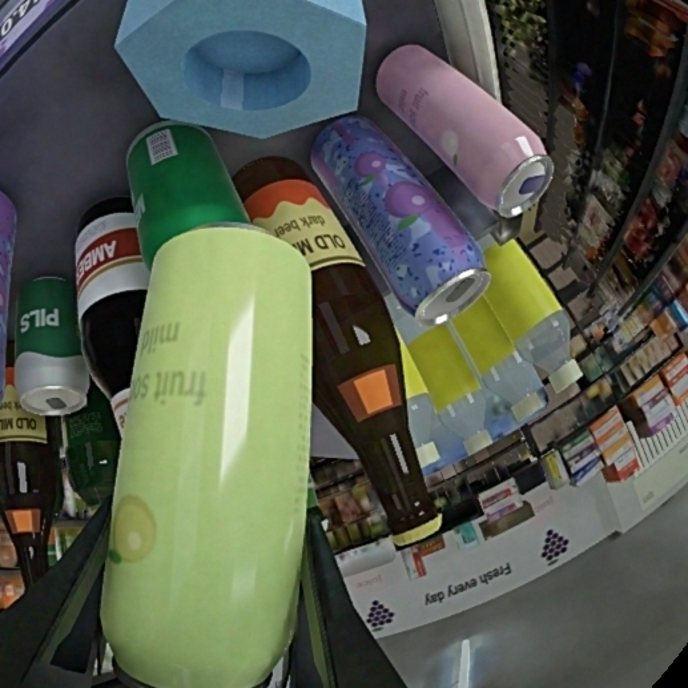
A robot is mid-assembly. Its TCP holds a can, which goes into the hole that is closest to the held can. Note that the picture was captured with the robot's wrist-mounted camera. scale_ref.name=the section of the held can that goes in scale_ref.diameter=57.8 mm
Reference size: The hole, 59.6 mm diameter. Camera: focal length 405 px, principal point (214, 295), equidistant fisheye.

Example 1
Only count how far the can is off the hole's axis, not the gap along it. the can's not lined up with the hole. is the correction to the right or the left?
to the right

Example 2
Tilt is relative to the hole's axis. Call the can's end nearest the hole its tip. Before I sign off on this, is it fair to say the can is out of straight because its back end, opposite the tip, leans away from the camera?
No

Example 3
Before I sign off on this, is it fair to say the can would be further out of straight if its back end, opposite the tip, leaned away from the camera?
No
